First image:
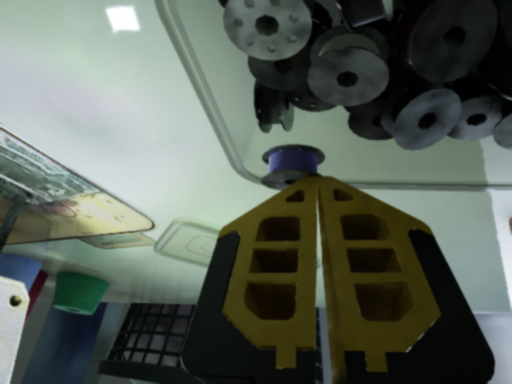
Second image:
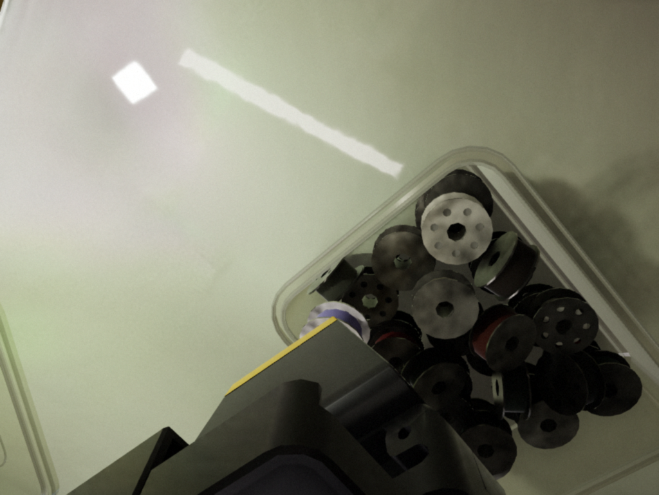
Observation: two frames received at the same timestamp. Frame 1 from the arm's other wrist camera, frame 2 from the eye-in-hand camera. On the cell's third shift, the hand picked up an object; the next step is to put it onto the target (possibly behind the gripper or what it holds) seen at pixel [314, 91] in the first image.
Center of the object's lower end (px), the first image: (293, 156)
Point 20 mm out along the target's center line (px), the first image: (310, 139)
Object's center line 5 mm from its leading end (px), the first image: (293, 171)
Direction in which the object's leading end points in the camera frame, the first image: [0.04, -0.96, 0.29]
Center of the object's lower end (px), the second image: (338, 327)
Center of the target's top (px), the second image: (369, 301)
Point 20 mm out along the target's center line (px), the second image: (365, 326)
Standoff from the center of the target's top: 22.6 mm
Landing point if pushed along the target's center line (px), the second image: (346, 298)
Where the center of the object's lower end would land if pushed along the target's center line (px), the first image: (299, 104)
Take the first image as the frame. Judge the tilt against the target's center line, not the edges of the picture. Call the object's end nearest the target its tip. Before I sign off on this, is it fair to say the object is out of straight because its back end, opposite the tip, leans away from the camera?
Yes
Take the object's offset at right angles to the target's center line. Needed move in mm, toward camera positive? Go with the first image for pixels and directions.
7.0 mm
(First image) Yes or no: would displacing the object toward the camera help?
Yes
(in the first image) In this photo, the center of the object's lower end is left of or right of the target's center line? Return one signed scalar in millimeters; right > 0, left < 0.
-4.9
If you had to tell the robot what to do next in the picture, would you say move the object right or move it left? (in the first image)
I'd say move it right.
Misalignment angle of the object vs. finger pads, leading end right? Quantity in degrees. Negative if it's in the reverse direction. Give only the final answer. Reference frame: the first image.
+1.7
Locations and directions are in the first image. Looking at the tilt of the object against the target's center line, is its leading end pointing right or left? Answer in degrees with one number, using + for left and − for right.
+5.3
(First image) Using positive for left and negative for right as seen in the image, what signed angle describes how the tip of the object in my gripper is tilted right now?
5.3°
